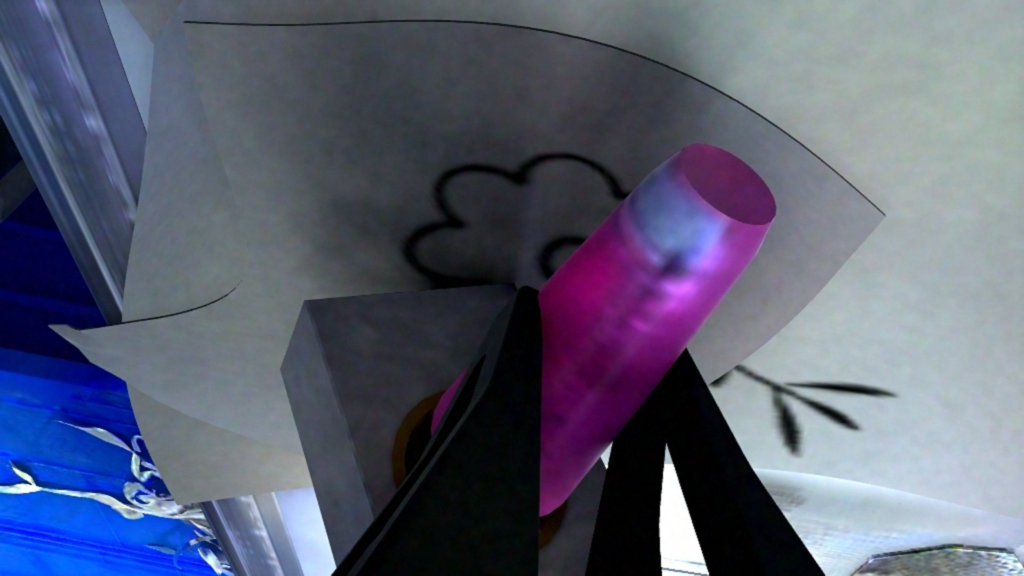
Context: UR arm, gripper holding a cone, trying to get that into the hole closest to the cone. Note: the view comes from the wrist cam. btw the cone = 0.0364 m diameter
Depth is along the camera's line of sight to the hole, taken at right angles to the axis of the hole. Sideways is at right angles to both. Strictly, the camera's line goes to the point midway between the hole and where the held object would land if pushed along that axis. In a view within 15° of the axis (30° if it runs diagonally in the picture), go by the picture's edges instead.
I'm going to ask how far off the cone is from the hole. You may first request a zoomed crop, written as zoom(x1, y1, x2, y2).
zoom(350, 46, 880, 576)
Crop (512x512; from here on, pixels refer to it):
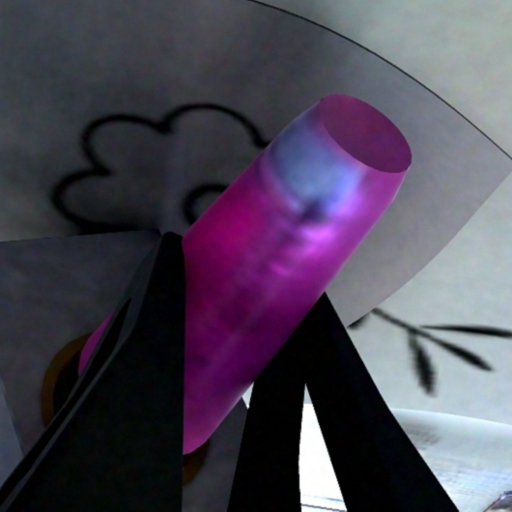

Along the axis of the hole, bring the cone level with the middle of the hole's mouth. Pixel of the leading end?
(135, 402)

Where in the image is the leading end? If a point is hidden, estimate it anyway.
(151, 383)

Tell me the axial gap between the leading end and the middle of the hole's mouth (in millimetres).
10

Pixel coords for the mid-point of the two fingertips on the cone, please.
(230, 272)

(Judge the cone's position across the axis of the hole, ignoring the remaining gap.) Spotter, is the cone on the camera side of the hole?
No

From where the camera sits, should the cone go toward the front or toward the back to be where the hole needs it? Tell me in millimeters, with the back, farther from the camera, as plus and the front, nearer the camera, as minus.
-3 mm

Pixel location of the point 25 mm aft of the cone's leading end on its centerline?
(198, 328)

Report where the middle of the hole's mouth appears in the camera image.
(128, 409)
